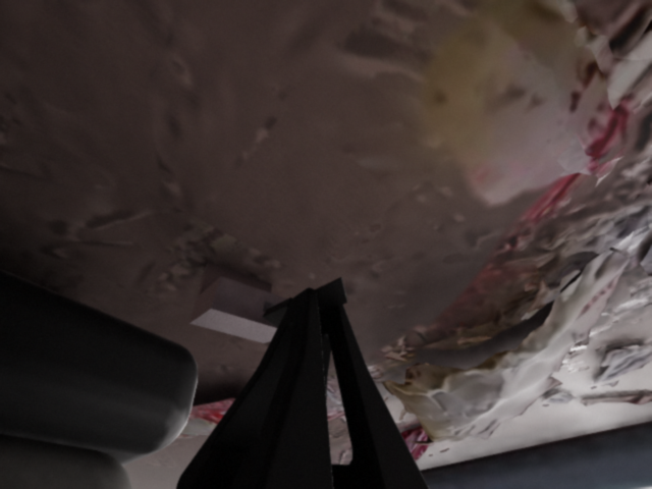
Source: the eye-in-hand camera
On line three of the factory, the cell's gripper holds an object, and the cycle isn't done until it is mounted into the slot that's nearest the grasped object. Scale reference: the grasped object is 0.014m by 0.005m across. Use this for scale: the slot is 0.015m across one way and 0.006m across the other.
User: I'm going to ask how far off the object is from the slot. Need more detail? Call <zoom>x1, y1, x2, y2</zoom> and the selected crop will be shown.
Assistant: <zoom>230, 270, 340, 380</zoom>
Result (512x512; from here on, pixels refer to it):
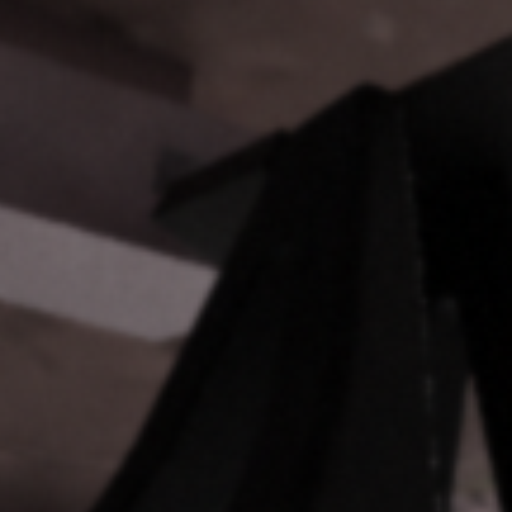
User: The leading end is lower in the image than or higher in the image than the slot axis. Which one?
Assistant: Lower
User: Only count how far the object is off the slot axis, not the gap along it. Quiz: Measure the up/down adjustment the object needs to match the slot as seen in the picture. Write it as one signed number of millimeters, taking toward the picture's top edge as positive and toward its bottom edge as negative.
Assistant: +5 mm
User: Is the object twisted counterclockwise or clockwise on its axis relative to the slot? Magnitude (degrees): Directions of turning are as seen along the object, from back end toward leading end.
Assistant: Clockwise, 17 deg
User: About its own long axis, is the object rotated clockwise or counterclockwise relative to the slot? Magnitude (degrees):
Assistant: Clockwise, 17 deg
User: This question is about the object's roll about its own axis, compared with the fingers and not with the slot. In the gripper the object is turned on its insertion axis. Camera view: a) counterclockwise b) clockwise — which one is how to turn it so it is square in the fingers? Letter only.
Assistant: a
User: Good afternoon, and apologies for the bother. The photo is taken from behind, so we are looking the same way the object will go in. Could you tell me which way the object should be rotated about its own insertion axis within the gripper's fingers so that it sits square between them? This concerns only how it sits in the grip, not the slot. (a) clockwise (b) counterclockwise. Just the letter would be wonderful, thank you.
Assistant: b
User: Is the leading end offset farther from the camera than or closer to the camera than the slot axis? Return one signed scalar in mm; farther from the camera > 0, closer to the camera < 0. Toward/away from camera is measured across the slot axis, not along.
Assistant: -7
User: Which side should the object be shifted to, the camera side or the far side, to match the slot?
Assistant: The far side, 7 mm.
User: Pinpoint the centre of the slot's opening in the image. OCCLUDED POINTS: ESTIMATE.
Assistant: (211,186)
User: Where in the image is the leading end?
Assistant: (203,235)
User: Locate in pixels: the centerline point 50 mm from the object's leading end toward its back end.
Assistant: (436,138)
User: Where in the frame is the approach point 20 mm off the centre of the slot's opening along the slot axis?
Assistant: (289,152)
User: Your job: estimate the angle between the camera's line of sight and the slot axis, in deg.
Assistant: 28 deg
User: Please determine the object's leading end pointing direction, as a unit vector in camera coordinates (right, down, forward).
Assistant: [-0.55, 0.36, 0.76]
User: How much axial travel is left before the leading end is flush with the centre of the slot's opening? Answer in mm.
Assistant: 6 mm
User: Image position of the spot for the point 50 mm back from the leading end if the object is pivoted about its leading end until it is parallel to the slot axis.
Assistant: (442,144)
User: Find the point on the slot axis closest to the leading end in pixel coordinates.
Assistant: (234,176)
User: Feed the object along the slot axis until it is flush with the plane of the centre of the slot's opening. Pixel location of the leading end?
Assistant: (180,244)
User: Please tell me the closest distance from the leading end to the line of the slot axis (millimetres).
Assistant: 8 mm
